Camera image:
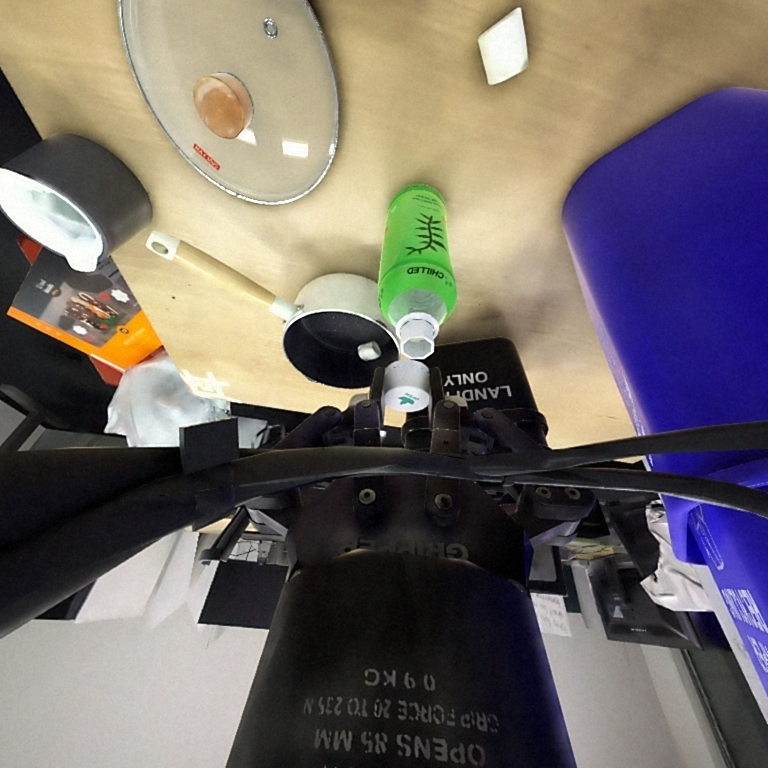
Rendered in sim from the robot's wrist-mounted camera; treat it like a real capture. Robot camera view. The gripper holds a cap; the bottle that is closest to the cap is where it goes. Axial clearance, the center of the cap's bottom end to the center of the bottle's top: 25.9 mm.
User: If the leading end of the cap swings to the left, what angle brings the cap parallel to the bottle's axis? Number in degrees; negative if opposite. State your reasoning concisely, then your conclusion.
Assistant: Leading end at (407,374)
20 mm back along its center line: (406,399)
If it were straight, that would be at (406,399)
The difference has a component of 0.2 px to the right
At about 1.62 px/mm, that's 0.2 / 1.62 = 0.1 mm
Its tail end leans asin(0.1 / 20) = 0° that way
Final answer: 0
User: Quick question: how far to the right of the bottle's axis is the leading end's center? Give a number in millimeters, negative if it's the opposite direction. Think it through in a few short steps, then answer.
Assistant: Leading end at (407,374), bottle at (417,348)
Gap along the axis ≈ 25.9 mm
Pushed straight on, it lands at (407,345)
Its miss has a component of 9.4 px to the left
Scale that way ≈ 1.41 px/mm
Offset = 9.4 / 1.41 = 6.7 mm
Final answer: -6.7
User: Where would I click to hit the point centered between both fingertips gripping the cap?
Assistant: (407,380)
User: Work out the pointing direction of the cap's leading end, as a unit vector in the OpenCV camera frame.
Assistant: [0.05, -0.81, 0.58]
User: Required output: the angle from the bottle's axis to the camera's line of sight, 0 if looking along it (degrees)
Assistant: 47
